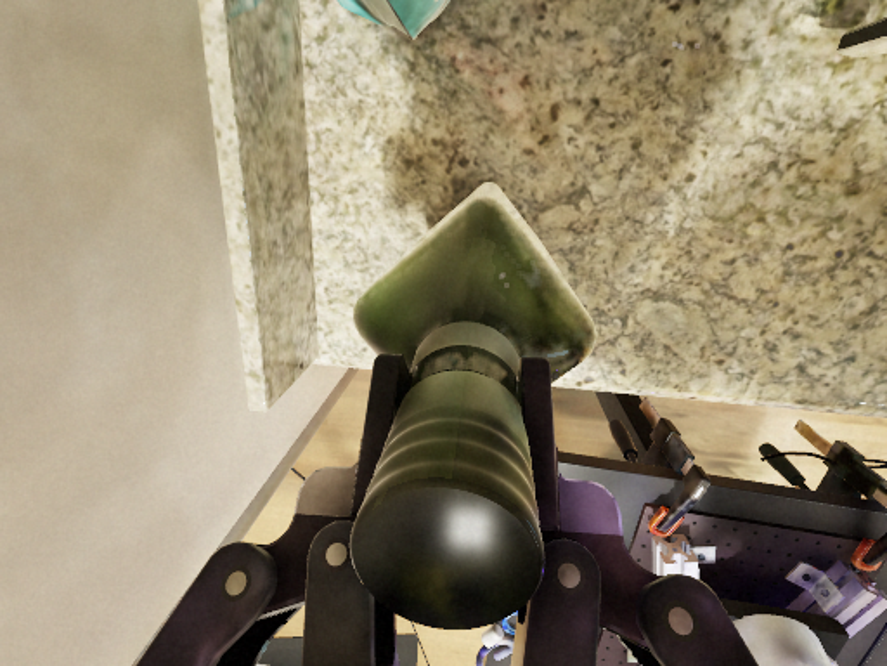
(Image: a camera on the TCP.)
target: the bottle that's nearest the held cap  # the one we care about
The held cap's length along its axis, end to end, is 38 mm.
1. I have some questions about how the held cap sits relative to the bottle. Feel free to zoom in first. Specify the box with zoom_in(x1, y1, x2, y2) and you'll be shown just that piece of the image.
zoom_in(320, 350, 610, 640)
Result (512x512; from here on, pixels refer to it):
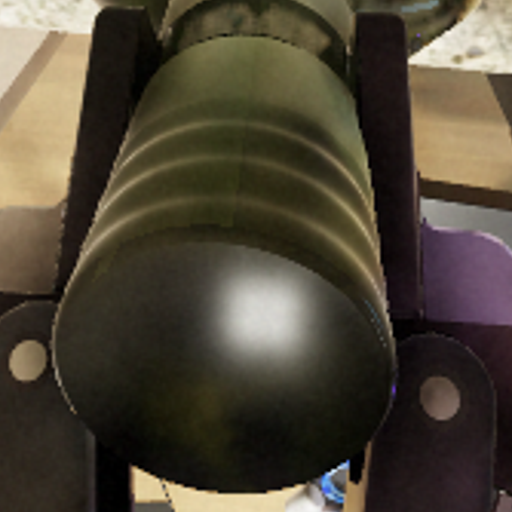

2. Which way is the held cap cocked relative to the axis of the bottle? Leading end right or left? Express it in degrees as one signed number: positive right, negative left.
0

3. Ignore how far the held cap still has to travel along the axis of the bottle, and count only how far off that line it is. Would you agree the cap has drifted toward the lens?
No

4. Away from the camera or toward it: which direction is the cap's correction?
Toward the camera.

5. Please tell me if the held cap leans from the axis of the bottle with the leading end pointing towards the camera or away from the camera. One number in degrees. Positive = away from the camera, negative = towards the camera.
1
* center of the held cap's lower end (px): (247,139)
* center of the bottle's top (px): (247,125)
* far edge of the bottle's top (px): (236,209)
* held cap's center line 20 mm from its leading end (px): (235,239)
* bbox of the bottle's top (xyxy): [146, 32, 351, 209]
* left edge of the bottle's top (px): (145,110)
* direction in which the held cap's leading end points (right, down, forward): [0.10, -0.34, 0.94]

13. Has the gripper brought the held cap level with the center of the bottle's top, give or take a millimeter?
yes
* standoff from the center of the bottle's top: 0.7 mm
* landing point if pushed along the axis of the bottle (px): (247,136)
